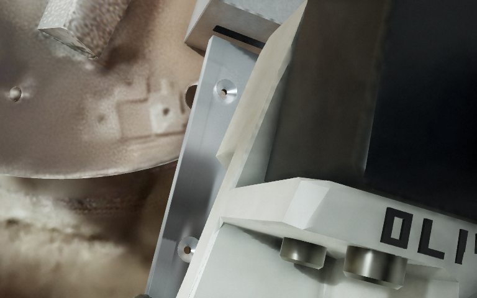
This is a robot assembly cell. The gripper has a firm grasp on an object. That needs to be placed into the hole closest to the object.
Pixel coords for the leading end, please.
(234, 47)
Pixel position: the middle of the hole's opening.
(245, 39)
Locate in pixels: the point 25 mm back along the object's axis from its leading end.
(222, 100)
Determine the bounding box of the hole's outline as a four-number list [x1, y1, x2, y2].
[212, 24, 278, 52]
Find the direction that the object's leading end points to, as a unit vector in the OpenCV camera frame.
[0.19, -0.91, 0.36]
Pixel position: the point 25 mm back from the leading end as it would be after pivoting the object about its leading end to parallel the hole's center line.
(216, 104)
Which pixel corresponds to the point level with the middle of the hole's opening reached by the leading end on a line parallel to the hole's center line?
(237, 36)
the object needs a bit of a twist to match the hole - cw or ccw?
ccw
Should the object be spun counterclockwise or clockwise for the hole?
Counterclockwise
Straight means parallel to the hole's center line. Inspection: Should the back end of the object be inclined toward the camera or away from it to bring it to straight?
The back end should be inclined 18° away from the camera.
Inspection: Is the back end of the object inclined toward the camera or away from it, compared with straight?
The back end is inclined 18° toward the camera.
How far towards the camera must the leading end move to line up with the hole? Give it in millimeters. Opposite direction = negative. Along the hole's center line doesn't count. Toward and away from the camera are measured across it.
0
